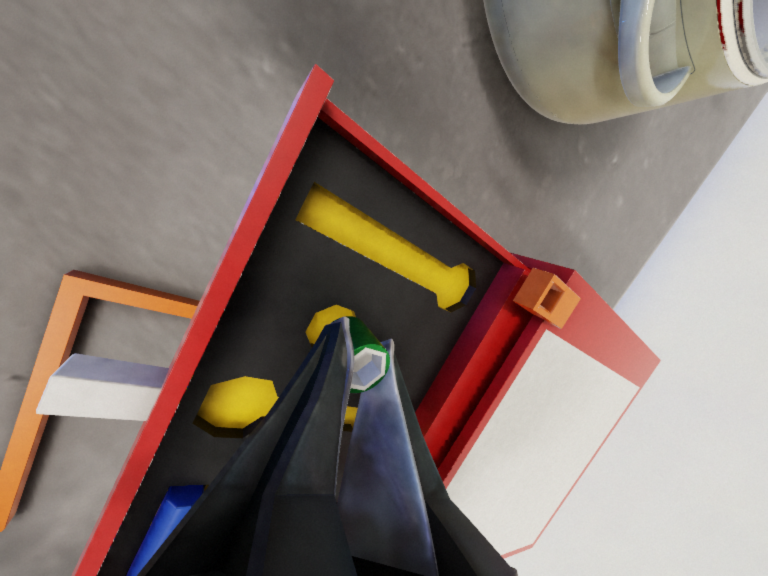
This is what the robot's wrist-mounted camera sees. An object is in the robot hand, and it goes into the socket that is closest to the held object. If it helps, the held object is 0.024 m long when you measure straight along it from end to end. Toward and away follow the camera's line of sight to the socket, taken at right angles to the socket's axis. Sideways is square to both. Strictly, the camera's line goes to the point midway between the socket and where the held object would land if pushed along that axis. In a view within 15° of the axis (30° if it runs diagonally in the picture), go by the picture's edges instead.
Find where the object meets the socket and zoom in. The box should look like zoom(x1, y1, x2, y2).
zoom(290, 270, 390, 370)
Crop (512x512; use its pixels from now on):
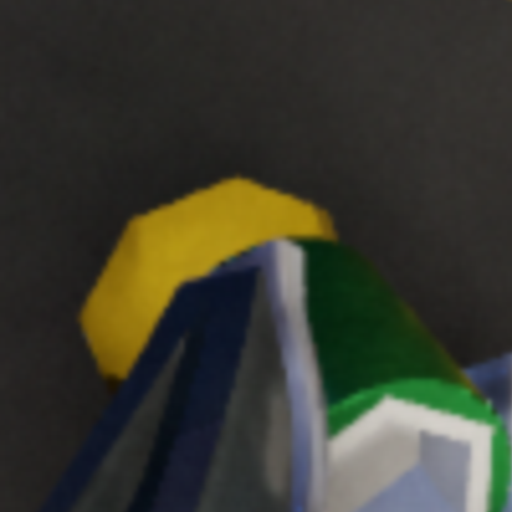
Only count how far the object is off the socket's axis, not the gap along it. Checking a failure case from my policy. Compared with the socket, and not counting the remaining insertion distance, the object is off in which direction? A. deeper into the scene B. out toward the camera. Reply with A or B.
A
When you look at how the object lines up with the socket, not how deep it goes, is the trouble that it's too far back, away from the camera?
Yes
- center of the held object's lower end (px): (278, 346)
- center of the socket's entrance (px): (222, 306)
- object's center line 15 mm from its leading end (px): (340, 442)
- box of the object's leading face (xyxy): [156, 234, 392, 452]
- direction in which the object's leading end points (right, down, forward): [-0.45, -0.36, 0.82]
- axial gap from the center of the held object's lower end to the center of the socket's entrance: 8 mm
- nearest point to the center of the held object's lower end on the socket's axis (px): (248, 349)
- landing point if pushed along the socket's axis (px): (251, 304)
